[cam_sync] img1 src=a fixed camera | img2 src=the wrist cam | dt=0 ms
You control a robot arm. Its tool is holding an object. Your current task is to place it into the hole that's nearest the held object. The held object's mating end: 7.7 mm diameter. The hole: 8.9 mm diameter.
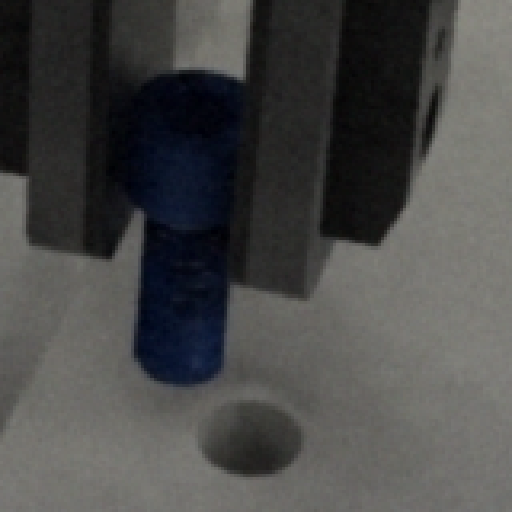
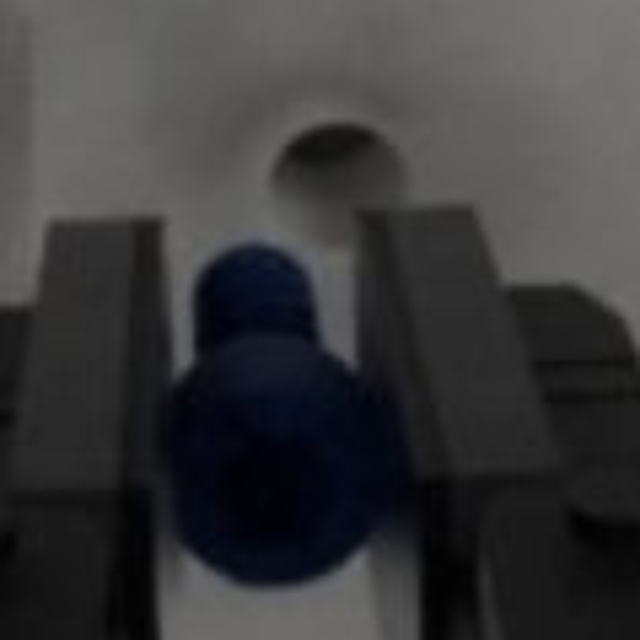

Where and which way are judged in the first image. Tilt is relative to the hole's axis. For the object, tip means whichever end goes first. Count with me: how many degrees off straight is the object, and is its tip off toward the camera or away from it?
5 degrees, toward the camera.
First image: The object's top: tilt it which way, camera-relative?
Toward the camera.
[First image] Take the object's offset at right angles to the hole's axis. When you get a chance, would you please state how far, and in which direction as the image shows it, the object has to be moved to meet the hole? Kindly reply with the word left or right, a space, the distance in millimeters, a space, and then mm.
right 6.7 mm
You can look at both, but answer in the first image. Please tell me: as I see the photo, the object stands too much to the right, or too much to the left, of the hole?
Too much to the left
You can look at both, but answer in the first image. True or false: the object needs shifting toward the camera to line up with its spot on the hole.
False
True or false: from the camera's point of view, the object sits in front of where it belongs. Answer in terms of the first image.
True
